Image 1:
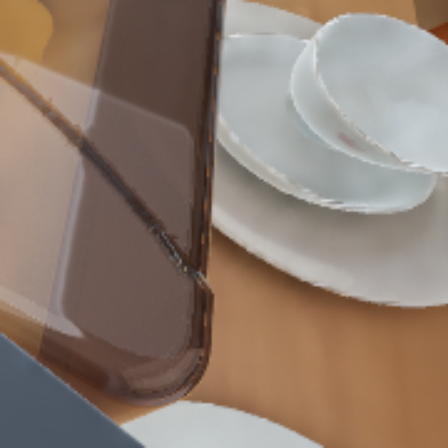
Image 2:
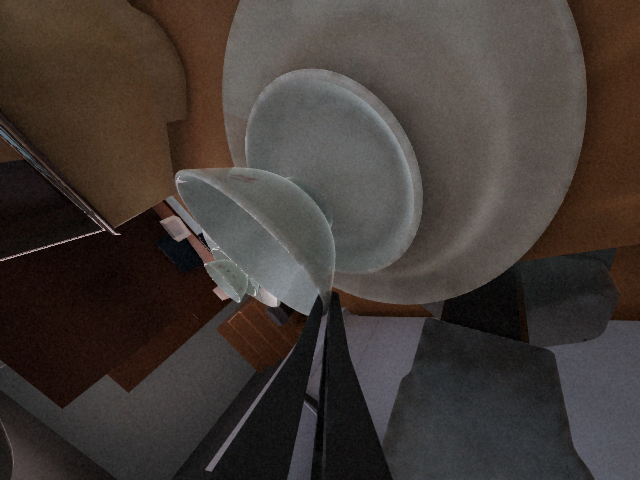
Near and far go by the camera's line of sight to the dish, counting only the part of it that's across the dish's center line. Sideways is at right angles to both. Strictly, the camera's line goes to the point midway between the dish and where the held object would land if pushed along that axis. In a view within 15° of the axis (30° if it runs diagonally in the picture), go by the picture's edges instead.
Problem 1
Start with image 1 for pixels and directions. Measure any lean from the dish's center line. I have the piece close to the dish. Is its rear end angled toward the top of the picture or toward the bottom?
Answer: Bottom

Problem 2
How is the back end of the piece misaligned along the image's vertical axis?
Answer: Tilted down

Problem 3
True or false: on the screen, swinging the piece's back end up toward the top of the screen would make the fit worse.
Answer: False

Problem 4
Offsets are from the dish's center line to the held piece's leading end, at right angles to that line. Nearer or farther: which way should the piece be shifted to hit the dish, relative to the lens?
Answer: Farther

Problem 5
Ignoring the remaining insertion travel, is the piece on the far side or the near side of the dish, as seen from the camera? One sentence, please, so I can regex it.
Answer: It is on the near side.

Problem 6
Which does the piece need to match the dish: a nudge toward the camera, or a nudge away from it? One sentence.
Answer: It needs a nudge away from the camera.

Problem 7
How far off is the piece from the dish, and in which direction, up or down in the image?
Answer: 3.4 mm down
